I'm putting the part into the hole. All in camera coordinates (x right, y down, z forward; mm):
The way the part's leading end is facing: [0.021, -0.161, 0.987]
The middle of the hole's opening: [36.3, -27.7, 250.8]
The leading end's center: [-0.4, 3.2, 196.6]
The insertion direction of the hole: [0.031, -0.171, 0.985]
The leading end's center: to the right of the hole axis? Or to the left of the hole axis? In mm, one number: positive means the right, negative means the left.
-34.9

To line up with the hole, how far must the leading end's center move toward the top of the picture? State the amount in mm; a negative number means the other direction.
+21.1

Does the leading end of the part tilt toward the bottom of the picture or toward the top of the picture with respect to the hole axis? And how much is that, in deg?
1 degree down

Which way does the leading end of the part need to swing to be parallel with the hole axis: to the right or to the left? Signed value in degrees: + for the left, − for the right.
-1
